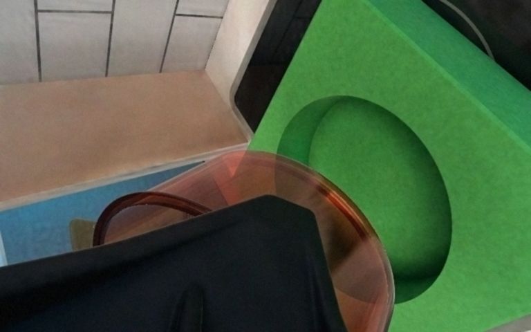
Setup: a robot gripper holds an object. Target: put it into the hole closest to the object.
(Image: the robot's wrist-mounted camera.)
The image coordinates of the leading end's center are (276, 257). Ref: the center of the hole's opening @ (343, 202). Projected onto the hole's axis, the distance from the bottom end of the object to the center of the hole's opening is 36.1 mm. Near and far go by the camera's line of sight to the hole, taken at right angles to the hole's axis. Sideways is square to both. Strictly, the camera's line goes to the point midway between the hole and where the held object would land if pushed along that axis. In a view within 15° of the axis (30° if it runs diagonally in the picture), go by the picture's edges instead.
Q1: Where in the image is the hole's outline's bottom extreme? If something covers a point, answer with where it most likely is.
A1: (395, 304)
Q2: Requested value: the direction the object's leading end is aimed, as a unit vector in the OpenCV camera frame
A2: [0.53, -0.38, 0.76]
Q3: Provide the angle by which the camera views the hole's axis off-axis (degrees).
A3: 44
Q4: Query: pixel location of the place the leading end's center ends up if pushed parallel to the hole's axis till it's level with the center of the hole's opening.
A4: (344, 223)
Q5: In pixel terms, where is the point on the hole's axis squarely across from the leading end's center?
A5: (274, 233)
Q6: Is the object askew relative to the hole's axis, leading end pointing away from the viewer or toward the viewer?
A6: away
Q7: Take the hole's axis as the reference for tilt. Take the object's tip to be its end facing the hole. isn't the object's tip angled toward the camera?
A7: no
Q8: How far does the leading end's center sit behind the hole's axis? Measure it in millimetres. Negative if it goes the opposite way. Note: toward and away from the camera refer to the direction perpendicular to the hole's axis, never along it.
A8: 5
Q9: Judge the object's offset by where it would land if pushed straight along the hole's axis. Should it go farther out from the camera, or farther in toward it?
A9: Farther in toward the camera, 5 mm.
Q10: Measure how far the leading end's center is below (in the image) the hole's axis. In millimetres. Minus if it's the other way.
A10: 7
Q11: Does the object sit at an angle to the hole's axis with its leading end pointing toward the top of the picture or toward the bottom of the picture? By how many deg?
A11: 16 deg up
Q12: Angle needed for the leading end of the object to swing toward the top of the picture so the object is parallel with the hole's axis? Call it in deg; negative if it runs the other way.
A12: -16
